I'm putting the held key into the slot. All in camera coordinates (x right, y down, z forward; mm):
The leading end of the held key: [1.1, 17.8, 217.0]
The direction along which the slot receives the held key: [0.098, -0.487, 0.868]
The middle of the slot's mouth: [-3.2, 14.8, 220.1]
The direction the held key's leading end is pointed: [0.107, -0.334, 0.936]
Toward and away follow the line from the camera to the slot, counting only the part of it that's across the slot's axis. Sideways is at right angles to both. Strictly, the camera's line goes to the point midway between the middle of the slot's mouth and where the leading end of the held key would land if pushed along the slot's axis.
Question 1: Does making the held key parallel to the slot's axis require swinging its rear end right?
Yes
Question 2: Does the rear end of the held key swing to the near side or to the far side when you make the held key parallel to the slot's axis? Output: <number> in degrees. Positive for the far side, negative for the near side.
9
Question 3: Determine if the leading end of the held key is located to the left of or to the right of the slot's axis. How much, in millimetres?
4.8 mm right
